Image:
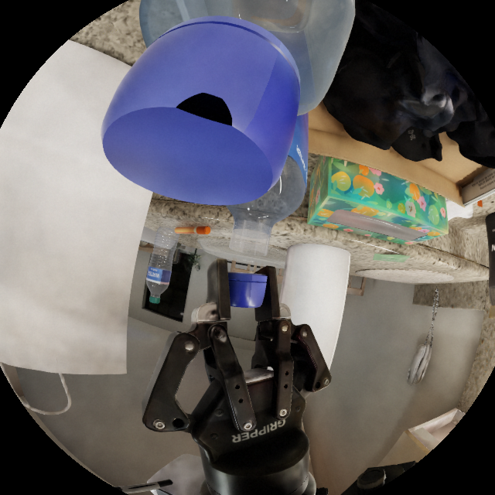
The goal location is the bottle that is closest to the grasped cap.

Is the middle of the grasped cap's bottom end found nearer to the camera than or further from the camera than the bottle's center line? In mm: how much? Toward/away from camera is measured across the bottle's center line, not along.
Unclear from this view: somewhere between 8.0 mm nearer and 12.0 mm further. I'd look again from closer, or from another side.
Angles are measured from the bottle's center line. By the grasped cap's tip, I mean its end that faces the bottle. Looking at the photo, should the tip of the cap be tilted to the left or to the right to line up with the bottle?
To the right.
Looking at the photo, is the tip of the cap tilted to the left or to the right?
To the left.
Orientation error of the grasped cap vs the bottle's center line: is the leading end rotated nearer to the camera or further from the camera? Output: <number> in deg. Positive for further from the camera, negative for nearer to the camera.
1
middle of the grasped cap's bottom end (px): (244, 273)
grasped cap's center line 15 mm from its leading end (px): (242, 295)
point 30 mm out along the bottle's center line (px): (239, 297)
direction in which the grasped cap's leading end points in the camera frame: [0.07, -0.98, 0.17]
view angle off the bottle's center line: 82°
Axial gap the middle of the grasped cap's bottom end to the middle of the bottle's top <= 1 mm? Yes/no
no
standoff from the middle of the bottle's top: 14.2 mm
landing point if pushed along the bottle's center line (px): (248, 253)
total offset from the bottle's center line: 7.7 mm
